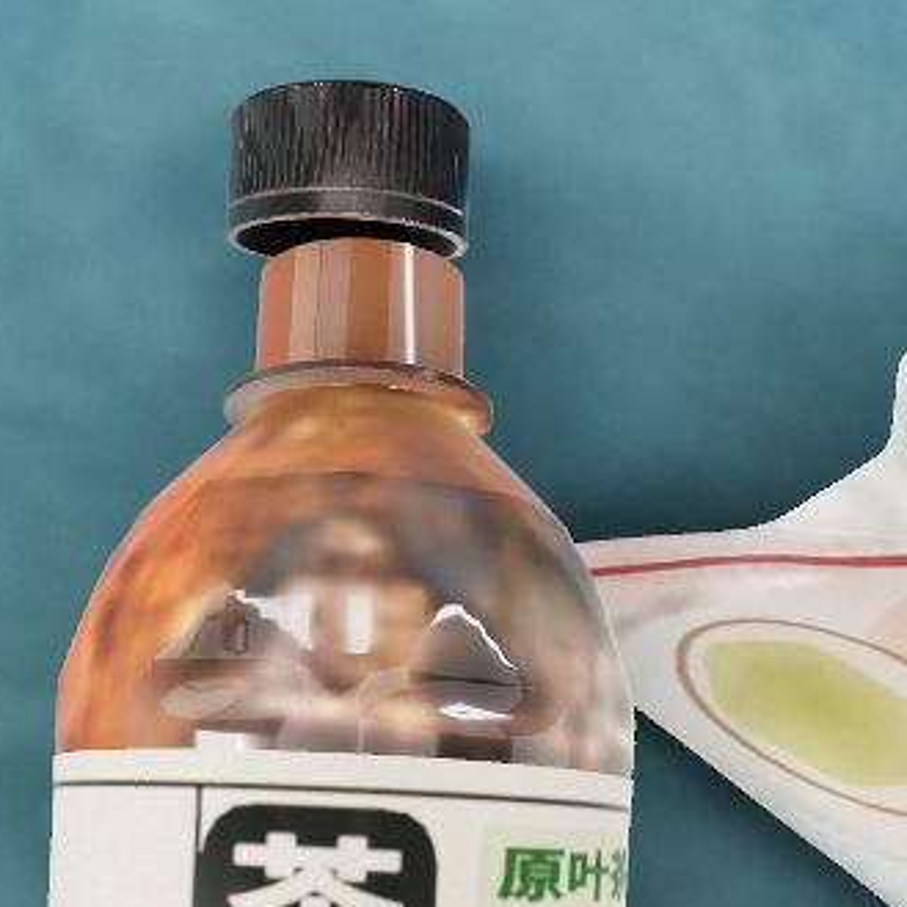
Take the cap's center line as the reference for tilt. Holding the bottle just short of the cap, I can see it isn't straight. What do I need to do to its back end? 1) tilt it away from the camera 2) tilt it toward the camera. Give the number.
1
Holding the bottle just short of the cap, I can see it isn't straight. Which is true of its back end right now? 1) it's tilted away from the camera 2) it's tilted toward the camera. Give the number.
2
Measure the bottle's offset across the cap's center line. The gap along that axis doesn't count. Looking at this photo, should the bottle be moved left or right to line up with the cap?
It should be moved left.
